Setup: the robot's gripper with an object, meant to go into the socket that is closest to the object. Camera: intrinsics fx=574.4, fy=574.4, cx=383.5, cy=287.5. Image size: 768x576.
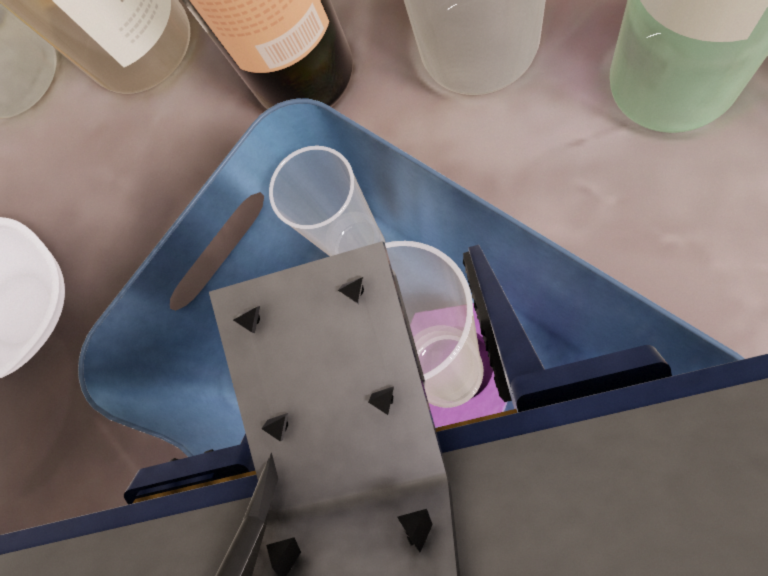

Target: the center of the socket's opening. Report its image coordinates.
(455,363)
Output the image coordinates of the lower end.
(446,371)
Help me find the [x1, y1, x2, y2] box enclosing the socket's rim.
[418, 326, 493, 401]
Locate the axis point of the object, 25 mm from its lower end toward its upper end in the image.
(438,360)
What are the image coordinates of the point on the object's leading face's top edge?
(446,335)
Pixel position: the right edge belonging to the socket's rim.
(493,362)
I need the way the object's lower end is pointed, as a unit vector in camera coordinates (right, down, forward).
[0.25, 0.31, 0.92]
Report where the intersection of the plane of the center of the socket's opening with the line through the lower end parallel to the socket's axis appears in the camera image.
(447,371)
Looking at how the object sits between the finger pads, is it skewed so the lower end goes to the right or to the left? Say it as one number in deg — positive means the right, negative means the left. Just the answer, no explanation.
0.9
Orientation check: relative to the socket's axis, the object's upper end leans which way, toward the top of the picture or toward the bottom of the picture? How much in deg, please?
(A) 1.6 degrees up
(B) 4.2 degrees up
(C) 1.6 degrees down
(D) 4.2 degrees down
B
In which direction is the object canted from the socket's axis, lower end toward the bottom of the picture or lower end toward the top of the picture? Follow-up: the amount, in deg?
4.2 degrees down
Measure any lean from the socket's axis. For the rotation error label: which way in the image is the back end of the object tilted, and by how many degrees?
Left, 2.3°
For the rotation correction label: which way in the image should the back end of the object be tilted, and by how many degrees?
Right, 2.3°
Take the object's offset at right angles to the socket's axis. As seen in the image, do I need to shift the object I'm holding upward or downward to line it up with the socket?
upward
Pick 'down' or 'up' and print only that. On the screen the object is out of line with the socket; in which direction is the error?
down
